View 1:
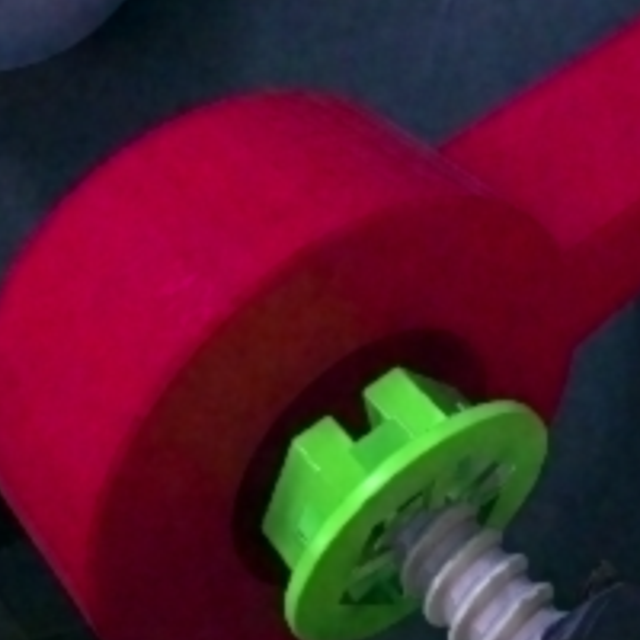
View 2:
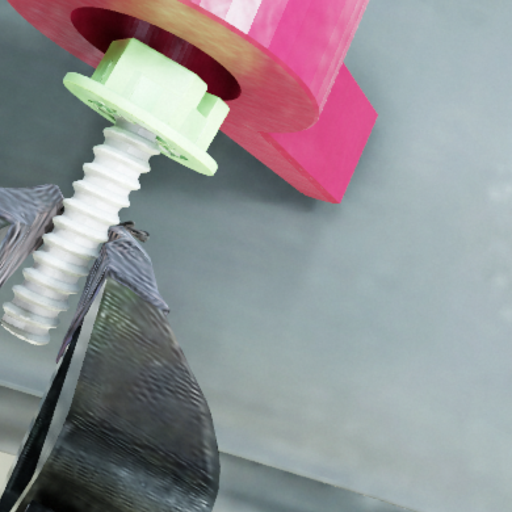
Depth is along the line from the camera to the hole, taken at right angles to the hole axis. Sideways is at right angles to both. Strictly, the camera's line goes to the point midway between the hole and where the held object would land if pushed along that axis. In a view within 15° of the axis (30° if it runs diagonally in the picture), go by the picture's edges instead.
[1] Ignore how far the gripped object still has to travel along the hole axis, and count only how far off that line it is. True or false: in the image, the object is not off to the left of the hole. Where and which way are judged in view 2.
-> True
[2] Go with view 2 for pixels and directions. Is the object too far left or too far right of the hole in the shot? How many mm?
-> Right, 4 mm
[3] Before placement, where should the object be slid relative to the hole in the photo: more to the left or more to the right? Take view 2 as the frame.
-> It should be slid more to the left.
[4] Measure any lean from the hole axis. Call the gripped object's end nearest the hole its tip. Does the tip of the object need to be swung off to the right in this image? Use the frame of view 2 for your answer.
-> No.
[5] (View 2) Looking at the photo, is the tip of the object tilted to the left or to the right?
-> To the right.
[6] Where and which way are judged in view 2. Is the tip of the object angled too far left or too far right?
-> Too far right
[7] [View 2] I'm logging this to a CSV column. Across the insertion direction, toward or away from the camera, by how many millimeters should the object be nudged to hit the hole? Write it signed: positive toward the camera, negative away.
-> -6
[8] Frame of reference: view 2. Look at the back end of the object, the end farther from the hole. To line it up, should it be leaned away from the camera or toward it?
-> Toward it
